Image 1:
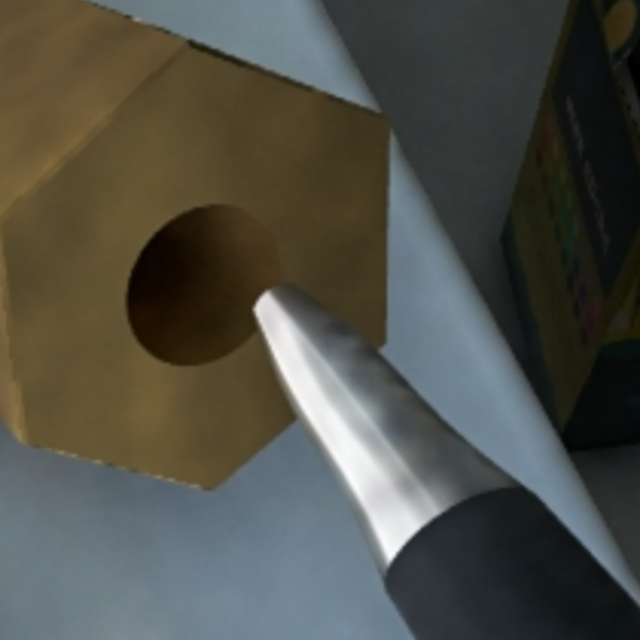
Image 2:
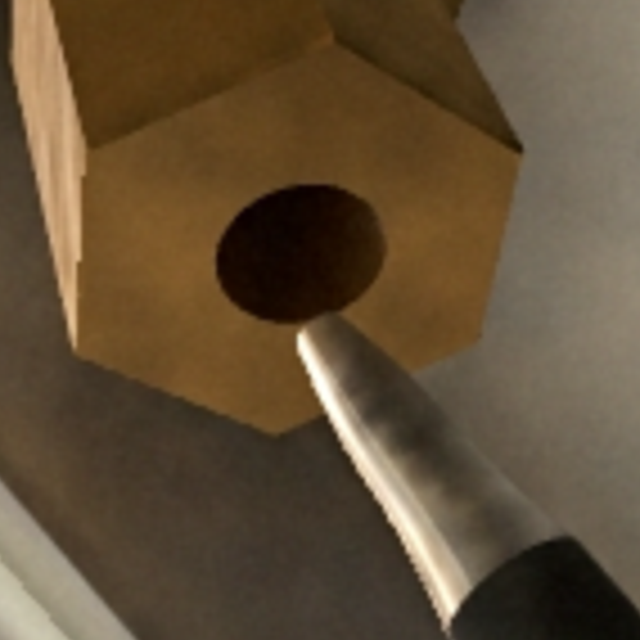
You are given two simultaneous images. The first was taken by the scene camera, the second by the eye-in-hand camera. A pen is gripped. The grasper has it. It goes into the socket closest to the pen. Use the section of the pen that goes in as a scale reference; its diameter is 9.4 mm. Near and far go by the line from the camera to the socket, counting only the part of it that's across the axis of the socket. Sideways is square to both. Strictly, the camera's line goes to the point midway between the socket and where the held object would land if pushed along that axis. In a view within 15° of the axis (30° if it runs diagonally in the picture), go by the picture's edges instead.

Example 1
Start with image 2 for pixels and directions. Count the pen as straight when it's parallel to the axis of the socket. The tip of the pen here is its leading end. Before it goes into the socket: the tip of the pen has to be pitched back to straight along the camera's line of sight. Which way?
Away from the lens

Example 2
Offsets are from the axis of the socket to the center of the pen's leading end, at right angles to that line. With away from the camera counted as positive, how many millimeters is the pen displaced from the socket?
-2.0 mm

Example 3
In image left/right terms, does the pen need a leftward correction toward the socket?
No

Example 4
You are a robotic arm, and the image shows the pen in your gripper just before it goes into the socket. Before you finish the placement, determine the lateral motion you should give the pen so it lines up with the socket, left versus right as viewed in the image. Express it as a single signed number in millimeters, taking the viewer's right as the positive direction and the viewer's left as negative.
+0.7 mm

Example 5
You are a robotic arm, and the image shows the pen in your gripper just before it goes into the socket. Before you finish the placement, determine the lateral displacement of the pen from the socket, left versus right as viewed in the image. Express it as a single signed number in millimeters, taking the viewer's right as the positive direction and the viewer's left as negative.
-0.7 mm

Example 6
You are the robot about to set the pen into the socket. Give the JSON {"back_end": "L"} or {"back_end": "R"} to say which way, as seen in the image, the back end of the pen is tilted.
{"back_end": "R"}

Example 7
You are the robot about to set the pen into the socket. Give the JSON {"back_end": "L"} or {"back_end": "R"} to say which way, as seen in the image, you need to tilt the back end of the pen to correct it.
{"back_end": "L"}
